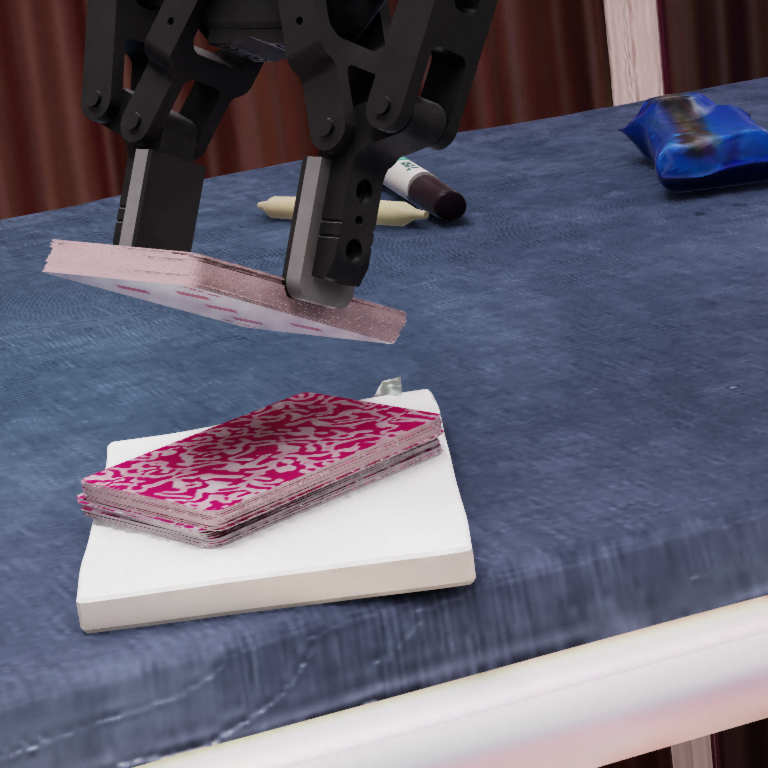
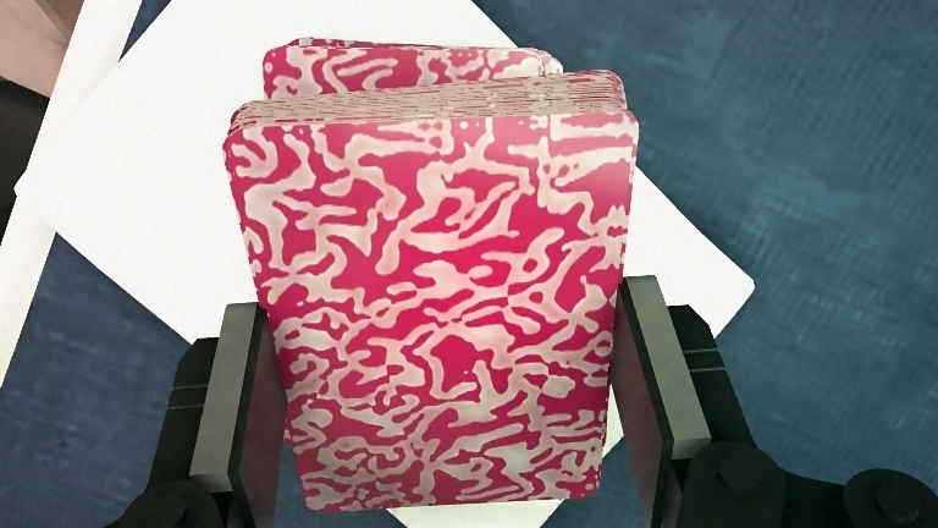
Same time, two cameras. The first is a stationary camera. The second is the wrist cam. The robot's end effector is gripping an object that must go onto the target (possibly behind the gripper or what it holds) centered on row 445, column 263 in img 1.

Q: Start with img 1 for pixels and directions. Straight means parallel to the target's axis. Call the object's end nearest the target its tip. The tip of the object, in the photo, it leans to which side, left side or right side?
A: left

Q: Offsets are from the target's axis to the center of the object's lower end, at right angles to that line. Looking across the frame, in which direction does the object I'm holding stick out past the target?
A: To the left.

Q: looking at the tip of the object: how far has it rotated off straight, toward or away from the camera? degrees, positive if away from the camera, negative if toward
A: -18°

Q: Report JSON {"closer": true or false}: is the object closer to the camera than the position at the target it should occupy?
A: {"closer": false}

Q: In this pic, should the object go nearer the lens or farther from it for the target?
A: Nearer

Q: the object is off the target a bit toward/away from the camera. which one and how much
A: away, 6.0 mm
